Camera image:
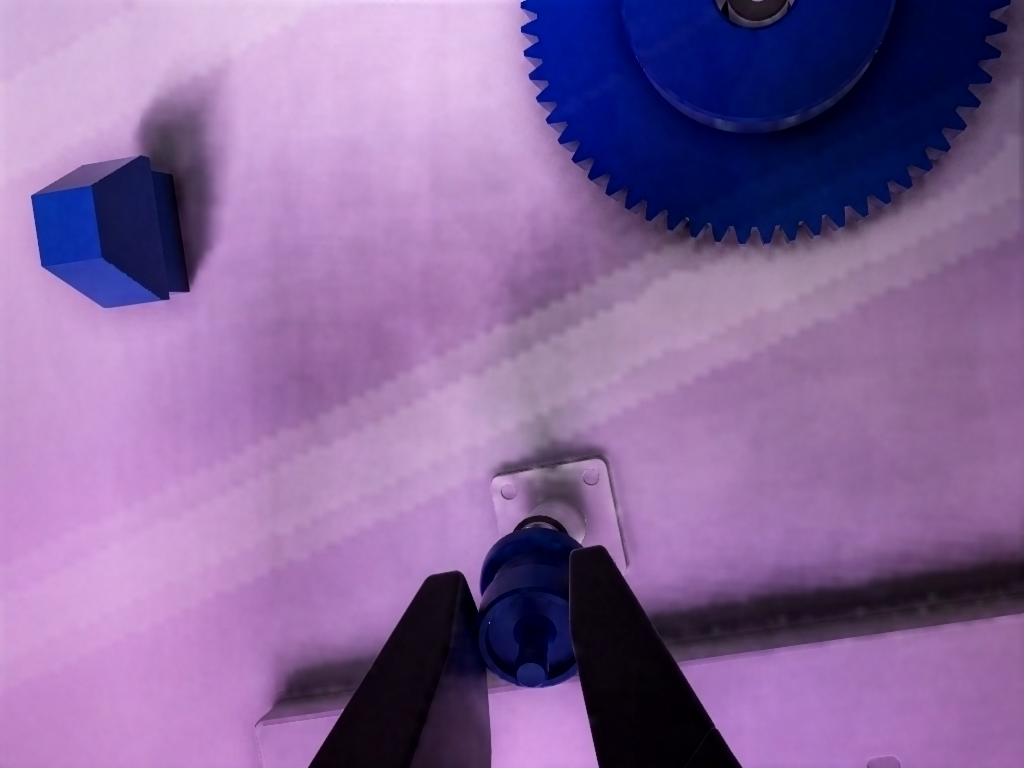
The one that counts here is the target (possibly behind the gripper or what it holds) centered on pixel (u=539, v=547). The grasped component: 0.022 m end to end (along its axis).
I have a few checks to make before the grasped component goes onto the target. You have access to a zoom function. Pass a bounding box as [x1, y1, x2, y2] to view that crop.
[420, 460, 650, 690]
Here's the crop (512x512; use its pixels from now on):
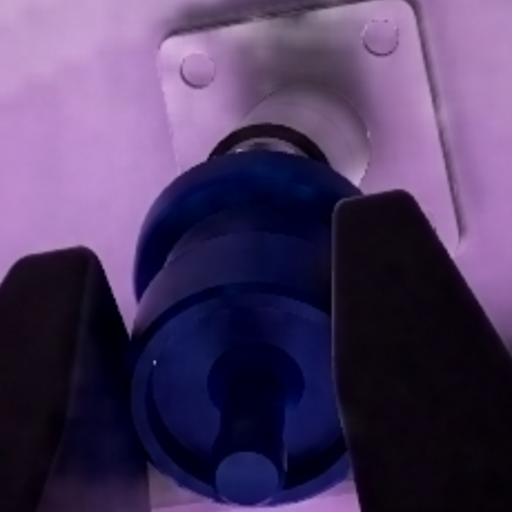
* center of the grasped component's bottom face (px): [263, 258]
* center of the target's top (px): [266, 194]
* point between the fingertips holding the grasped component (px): [224, 293]
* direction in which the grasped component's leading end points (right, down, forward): [0.06, -0.34, 0.94]
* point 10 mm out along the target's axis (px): [235, 231]
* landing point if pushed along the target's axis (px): [287, 227]
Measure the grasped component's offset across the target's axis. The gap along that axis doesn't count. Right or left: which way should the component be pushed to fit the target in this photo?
It should be pushed to the left.
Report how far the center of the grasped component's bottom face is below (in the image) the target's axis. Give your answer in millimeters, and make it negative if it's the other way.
2.0
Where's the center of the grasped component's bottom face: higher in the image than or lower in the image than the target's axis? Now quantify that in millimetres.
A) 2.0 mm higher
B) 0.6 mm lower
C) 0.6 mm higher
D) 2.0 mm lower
D
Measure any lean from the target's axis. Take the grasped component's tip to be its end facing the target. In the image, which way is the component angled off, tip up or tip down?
Tip up
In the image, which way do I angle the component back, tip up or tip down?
Tip down
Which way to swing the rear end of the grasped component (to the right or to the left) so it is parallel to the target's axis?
left
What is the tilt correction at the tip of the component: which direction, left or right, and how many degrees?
Right, 8°
